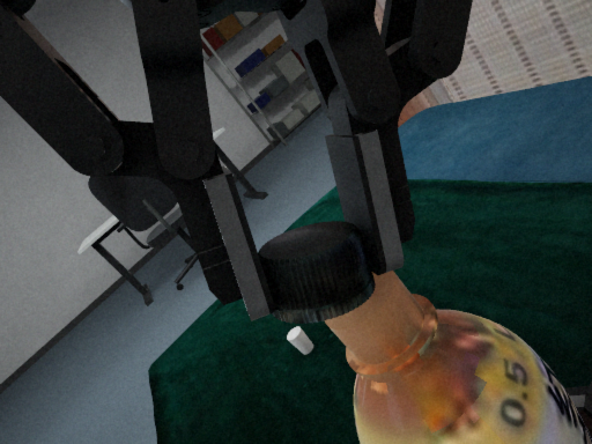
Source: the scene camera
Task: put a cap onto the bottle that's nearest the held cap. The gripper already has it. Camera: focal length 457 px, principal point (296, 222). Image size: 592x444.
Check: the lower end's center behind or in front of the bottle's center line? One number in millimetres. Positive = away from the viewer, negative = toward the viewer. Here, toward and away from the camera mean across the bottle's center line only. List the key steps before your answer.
Lower end at (322, 295), bottle at (358, 295)
Gap along the axis ≈ 8.8 mm
Pushed straight on, it lands at (340, 316)
Its miss has a component of 3.9 px toward the viewer
Scale that way ≈ 1.8 px/mm
Offset = 3.9 / 1.8 = 2.2 mm
So: -2.2
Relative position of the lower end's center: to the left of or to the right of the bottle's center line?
left
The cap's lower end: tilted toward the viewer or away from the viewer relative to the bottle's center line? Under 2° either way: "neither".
neither
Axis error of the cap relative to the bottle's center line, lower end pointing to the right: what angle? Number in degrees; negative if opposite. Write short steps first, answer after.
Lower end at (322, 295)
10 mm back along its center line: (313, 262)
If it were straight, that would be at (300, 270)
The difference has a component of 14.6 px to the right
At about 3.67 px/mm, that's 14.6 / 3.67 = 4.0 mm
Its tail end leans asin(4.0 / 10) = 24° that way, so its lower end points to the left
So: -24
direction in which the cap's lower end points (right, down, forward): [0.26, 0.93, 0.26]
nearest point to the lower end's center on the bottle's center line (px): (340, 274)
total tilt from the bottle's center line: 23°
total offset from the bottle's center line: 8.0 mm
